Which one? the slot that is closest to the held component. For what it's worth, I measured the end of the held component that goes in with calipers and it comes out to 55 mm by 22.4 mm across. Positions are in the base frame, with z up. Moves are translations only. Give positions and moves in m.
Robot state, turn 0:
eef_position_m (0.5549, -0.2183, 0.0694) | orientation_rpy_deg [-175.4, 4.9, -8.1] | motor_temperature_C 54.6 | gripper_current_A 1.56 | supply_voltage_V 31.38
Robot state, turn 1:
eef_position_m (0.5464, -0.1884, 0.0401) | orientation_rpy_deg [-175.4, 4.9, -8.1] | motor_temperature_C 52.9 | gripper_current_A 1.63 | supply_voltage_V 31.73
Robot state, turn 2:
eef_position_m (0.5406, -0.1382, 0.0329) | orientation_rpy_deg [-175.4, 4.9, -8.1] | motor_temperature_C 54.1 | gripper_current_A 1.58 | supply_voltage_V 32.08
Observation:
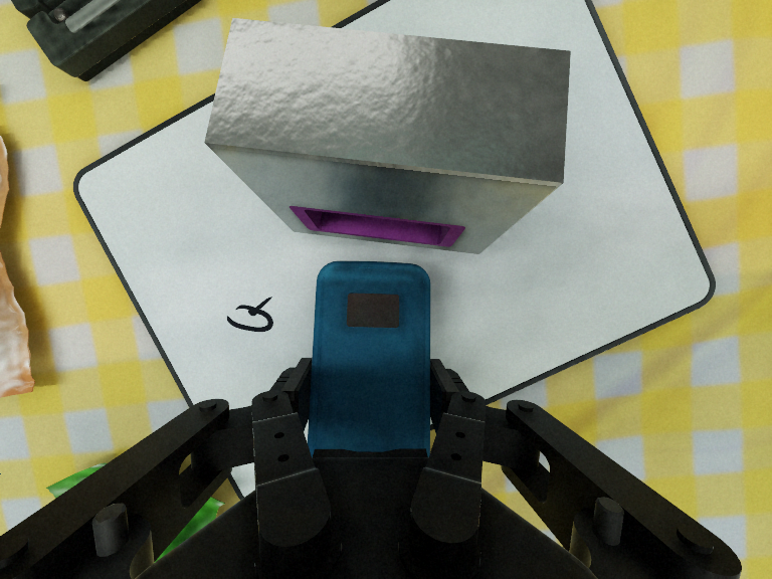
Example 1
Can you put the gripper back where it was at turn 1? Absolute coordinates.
(0.5464, -0.1884, 0.0401)
